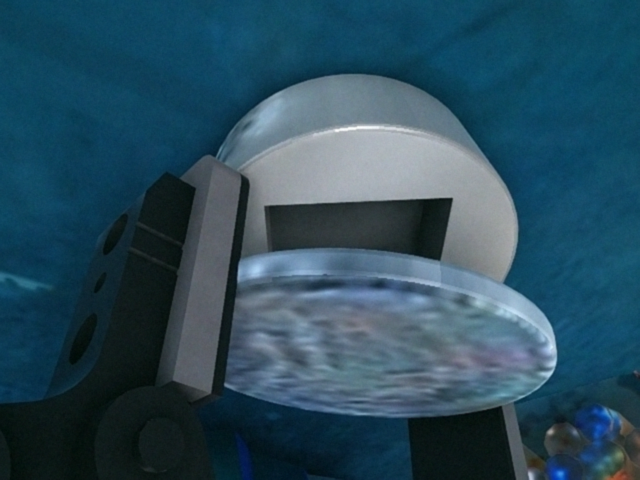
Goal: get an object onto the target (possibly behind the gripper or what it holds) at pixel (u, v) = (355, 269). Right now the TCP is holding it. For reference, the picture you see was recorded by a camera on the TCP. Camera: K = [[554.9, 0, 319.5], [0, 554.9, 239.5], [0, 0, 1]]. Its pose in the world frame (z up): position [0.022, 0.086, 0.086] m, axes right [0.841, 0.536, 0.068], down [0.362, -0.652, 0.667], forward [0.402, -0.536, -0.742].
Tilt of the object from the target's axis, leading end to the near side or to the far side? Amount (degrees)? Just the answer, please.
14.8° to the near side

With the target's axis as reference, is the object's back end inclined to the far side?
yes

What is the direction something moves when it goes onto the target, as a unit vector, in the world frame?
[0.00, 0.00, -1.00]

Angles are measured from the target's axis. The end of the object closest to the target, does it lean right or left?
It leans right.

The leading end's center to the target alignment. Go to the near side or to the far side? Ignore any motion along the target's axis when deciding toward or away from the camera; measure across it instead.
near side

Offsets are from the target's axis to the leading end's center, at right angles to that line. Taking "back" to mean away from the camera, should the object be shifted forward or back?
forward

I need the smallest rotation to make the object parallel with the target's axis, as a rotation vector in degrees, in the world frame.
[-19, -1, 0]

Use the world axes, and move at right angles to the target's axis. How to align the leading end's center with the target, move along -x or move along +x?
-x

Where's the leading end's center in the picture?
[356, 341]

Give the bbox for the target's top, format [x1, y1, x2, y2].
[188, 125, 519, 366]

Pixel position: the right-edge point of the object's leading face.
[549, 350]

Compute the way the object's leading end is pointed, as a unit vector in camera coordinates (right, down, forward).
[0.10, -0.84, 0.53]

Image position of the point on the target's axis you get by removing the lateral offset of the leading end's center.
[364, 319]

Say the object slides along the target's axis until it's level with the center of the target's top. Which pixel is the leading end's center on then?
[348, 290]

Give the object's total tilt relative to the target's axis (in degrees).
18.7
